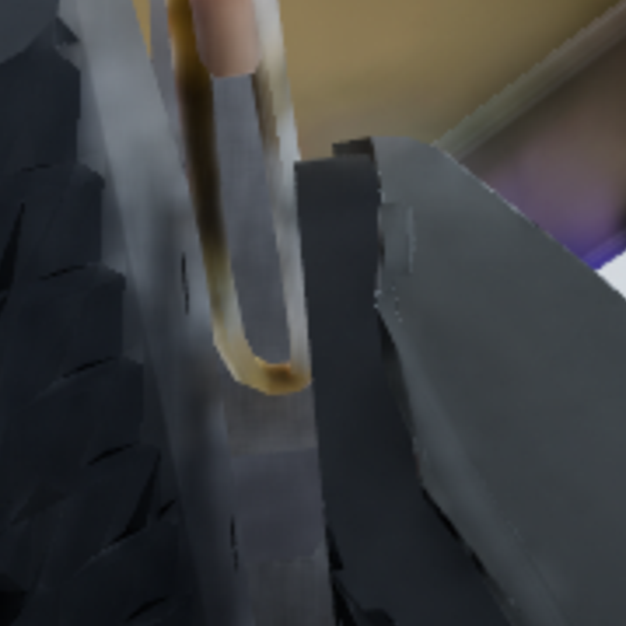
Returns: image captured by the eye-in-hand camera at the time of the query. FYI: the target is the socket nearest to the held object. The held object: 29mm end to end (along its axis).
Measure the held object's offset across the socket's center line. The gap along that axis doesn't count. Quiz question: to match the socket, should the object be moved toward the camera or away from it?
Toward it
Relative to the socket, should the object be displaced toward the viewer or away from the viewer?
Toward the viewer
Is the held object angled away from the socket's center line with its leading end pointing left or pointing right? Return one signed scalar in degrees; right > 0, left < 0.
0.5
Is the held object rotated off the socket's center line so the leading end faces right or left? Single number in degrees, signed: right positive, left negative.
0.5
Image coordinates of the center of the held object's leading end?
[279, 387]
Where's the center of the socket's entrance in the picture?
[240, 509]
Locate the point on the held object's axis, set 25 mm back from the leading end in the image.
[229, 28]
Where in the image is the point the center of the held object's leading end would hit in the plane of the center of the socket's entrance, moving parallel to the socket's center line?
[280, 399]
